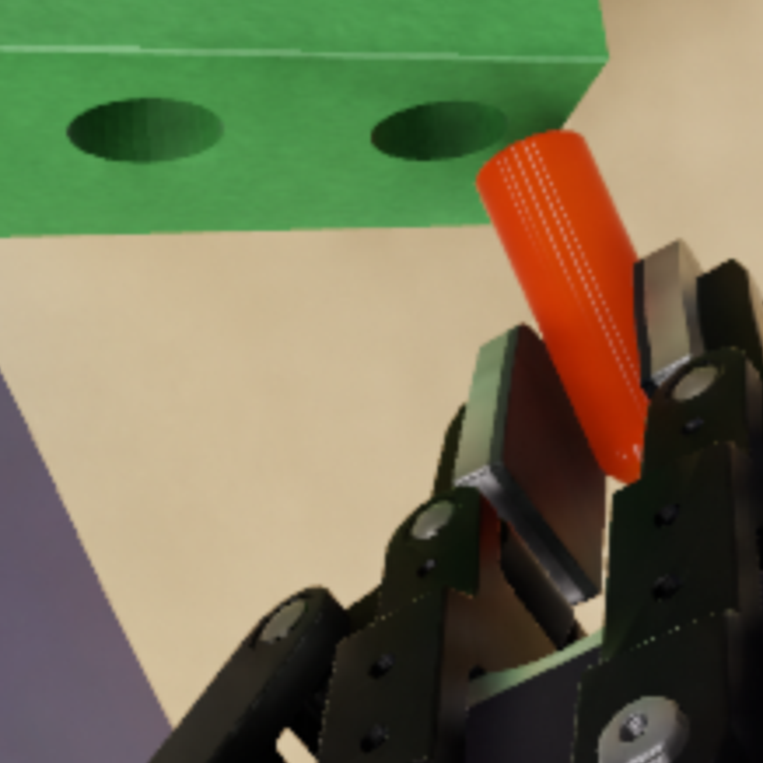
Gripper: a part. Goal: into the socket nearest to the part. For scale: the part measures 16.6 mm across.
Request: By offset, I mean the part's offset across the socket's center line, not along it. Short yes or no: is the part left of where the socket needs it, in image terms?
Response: No
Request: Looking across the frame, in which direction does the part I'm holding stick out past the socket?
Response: To the right.
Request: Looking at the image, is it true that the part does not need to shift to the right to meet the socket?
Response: Yes
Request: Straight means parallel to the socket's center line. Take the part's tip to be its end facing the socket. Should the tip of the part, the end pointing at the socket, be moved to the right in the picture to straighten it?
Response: Yes
